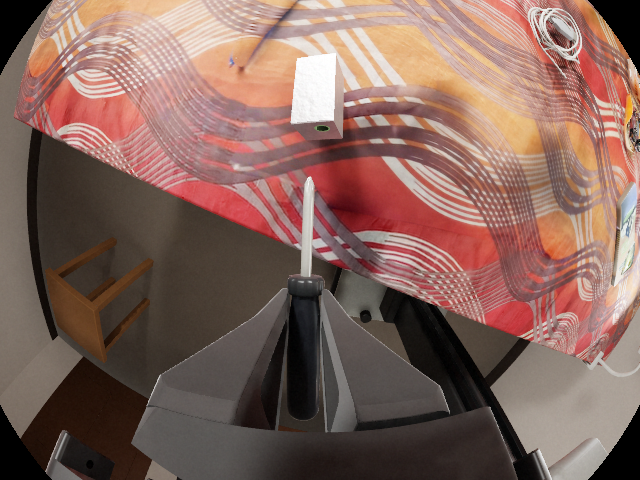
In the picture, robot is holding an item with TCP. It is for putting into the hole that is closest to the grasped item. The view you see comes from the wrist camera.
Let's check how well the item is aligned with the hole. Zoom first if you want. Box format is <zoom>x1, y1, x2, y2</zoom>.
<zoom>230, 110, 380, 260</zoom>
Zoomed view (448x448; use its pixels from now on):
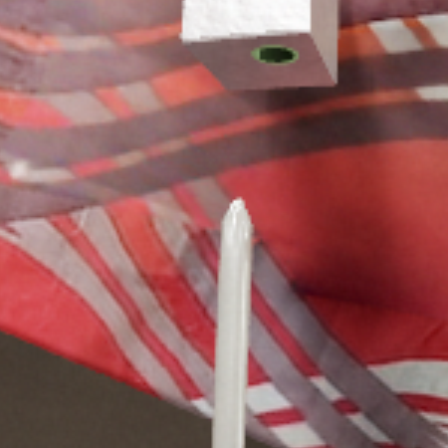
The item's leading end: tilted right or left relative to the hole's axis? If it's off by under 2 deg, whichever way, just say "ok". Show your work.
Leading end at [238, 199]
30 mm back along its center line: [229, 398]
If it were straight, that would be at [229, 398]
The difference has a component of 0.3 px right
At about 6.7 px/mm, that's 0.3 / 6.7 = 0.0 mm
Its rear end leans asin(0.0 / 30) = 0° that way
So: ok
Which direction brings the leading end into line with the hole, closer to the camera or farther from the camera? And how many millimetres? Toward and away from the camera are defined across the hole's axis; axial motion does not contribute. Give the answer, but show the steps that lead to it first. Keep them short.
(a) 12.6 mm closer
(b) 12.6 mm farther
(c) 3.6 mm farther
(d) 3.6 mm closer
Leading end at [238, 199], hole at [275, 55]
Gap along the axis ≈ 22.7 mm
Pushed straight in, it lands at [245, 62]
Its miss has a component of 8.9 px farther from the camera
Scale that way ≈ 2.5 px/mm
Offset = 8.9 / 2.5 = 3.6 mm
So: d
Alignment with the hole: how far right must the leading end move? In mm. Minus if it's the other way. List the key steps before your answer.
Leading end at [238, 199], hole at [275, 55]
Gap along the axis ≈ 22.7 mm
Pushed straight in, it lands at [245, 62]
Its miss has a component of 28.8 px left
Scale that way ≈ 6.46 px/mm
Offset = 28.8 / 6.46 = 4.5 mm
So: 4.5
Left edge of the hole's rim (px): [255, 54]
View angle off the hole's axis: 66 deg
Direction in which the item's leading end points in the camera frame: [0.04, -1.00, -0.04]
